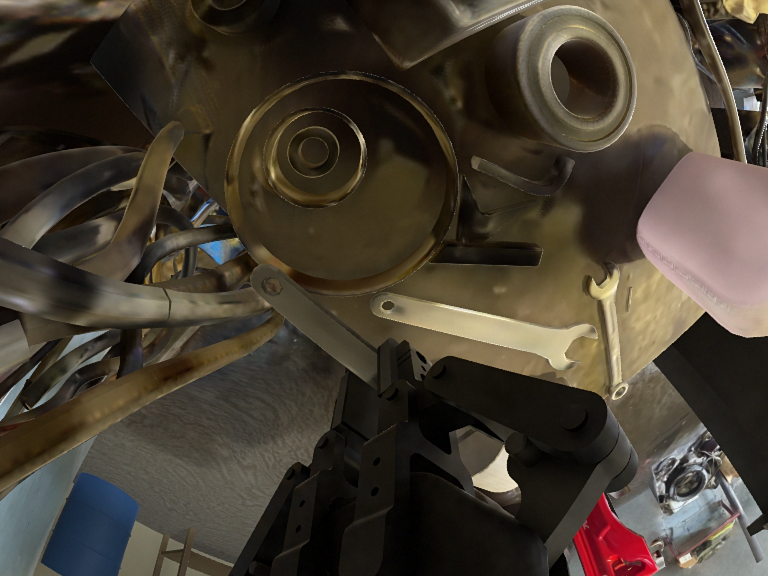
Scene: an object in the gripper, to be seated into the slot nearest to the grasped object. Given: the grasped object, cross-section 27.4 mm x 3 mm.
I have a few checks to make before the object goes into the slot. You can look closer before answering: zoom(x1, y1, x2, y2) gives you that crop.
zoom(260, 260, 530, 530)
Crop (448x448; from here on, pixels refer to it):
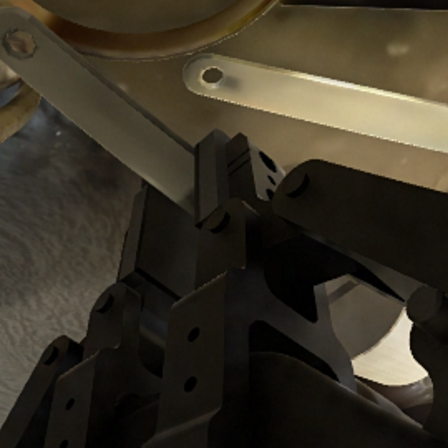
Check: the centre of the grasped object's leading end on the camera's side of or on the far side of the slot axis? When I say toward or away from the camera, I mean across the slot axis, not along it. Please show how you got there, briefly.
Leading end at [338, 290], slot at [346, 287]
Gap along the axis ≈ 6.7 mm
Pushed straight in, it lands at [350, 297]
Its miss has a component of 8.5 px towards the camera
Scale that way ≈ 2.12 px/mm
Offset = 8.5 / 2.12 = 4.0 mm
Answer: Camera's side
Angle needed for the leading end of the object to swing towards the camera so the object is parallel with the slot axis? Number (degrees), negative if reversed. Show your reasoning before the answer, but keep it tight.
If it were straight, the object would be seen about 44° from end-on
It's seen about 44° from end-on
Its tail end leans 44 - 44 = 0°
Answer: 0
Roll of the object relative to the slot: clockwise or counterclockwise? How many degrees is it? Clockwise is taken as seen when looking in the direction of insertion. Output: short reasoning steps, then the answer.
Across its leading end, its midline runs from [315, 303] to [362, 277]
Matched to the slot, that would run from [315, 304] to [362, 275]
So it's rolled about 4° clockwise
Answer: Clockwise, 4 degrees
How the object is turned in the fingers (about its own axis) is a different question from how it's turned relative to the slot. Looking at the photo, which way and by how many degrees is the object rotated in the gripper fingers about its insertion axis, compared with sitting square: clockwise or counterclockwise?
clockwise, 6°
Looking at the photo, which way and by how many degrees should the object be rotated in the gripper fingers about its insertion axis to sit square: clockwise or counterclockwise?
counterclockwise, 6°
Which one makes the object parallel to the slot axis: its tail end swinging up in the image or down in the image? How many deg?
Down, 5 degrees
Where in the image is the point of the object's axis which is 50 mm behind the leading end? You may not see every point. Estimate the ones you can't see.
[237, 216]
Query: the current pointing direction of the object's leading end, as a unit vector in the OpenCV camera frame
[0.69, 0.64, 0.34]
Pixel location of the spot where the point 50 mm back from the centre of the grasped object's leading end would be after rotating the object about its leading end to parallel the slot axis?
[228, 230]
